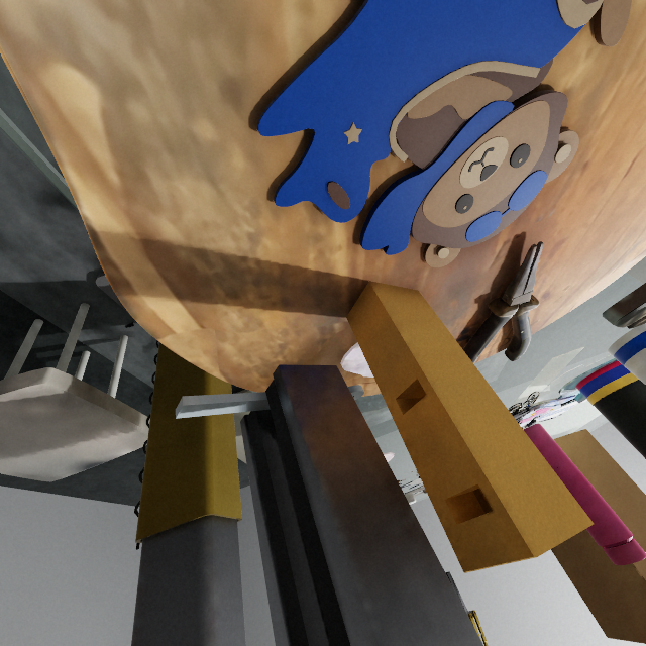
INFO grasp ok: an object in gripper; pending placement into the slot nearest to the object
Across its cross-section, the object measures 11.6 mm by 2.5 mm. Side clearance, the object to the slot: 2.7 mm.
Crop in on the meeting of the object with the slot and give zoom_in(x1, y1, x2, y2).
zoom_in(320, 330, 450, 460)
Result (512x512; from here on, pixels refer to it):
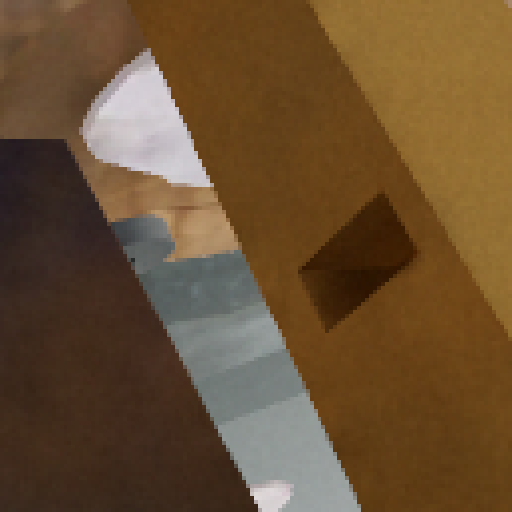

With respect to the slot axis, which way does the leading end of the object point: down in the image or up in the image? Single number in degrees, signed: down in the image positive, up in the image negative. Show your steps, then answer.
Leading end at (157, 251)
10 mm back along its center line: (83, 256)
If it were straight, that would be at (73, 254)
The difference has a component of 2.8 px down in the image
At about 10.61 px/mm, that's 2.8 / 10.61 = 0.3 mm
Its rear end leans asin(0.3 / 10) = 2° that way, so its leading end points up in the image
Answer: -2

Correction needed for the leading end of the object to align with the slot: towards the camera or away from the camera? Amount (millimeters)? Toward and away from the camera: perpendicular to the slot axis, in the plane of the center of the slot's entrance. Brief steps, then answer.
Leading end at (157, 251), slot at (354, 263)
Gap along the axis ≈ 26.5 mm
Pushed straight in, it lands at (347, 243)
Its miss has a component of 3.9 px away from the camera
Scale that way ≈ 6.52 px/mm
Offset = 3.9 / 6.52 = 0.6 mm
Answer: Towards, 0.6 mm

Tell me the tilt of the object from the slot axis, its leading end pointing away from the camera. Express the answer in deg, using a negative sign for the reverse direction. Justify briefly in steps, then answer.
If it were straight, the object would be seen about 54° from end-on
It's seen about 45° from end-on
Its rear end leans 54 - 45 = 9° towards the camera, so its leading end points away from the camera
Answer: +9

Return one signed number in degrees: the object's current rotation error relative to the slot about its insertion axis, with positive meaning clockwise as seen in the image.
6

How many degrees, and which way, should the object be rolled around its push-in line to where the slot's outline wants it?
6° counterclockwise.

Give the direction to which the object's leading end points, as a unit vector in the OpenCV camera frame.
[0.79, 0.10, 0.60]

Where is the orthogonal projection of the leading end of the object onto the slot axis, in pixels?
(162, 273)
